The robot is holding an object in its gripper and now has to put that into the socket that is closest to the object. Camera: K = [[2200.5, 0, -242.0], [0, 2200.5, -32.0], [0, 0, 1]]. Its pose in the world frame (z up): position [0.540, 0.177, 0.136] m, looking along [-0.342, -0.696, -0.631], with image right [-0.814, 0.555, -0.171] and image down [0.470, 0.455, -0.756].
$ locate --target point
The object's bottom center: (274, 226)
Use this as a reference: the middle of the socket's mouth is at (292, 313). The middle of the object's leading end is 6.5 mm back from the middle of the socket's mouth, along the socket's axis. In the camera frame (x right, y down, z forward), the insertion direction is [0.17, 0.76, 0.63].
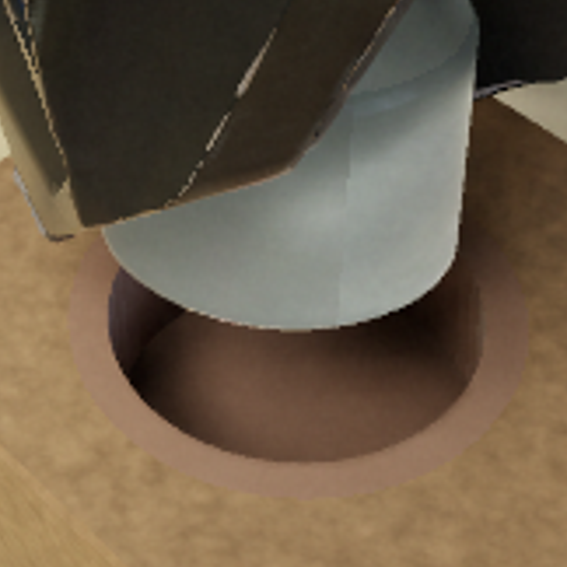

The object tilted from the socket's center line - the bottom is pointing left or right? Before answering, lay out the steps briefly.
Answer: Bottom at (274, 226)
10 mm back along its center line: (282, 91)
If it were straight, that would be at (270, 112)
The difference has a component of 12.2 px right
At about 17.04 px/mm, that's 12.2 / 17.04 = 0.7 mm
Its back end leans asin(0.7 / 10) = 4° that way, so its bottom points left
=> left
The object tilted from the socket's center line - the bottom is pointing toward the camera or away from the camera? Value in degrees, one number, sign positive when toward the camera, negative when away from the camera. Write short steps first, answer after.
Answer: If it were straight, the object would be seen about 43° from end-on
It's seen about 55° from end-on
Its back end leans 55 - 43 = 12° away from the camera, so its bottom points toward the camera
=> 12
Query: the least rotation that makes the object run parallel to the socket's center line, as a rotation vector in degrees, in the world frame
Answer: [-6, 11, 0]
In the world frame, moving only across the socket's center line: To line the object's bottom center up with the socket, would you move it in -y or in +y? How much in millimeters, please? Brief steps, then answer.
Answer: Move right ≈ 0.9 mm, along [-0.73, 0.69, 0.00]
Move away from the camera ≈ -1.5 mm, along [-0.69, -0.73, 0.00]
y: 0.9 × 0.69 + -1.5 × -0.73 = 1.7 mm
=> +y, 1.7 mm
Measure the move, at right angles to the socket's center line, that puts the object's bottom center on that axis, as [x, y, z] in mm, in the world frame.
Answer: [0.4, 1.7, 0.0]
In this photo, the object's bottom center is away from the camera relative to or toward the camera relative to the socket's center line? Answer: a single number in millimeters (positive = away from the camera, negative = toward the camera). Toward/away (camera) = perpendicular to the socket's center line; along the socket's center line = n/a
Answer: 1.5
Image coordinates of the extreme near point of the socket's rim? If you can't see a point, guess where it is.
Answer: (297, 463)
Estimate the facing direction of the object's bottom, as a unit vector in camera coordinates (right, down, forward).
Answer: [0.07, 0.87, 0.48]
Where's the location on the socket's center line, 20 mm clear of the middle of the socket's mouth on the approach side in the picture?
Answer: (286, 87)
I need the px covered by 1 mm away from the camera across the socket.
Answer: 12.0
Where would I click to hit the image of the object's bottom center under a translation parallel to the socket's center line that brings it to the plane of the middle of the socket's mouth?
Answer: (277, 294)
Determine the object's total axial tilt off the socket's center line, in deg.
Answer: 12°
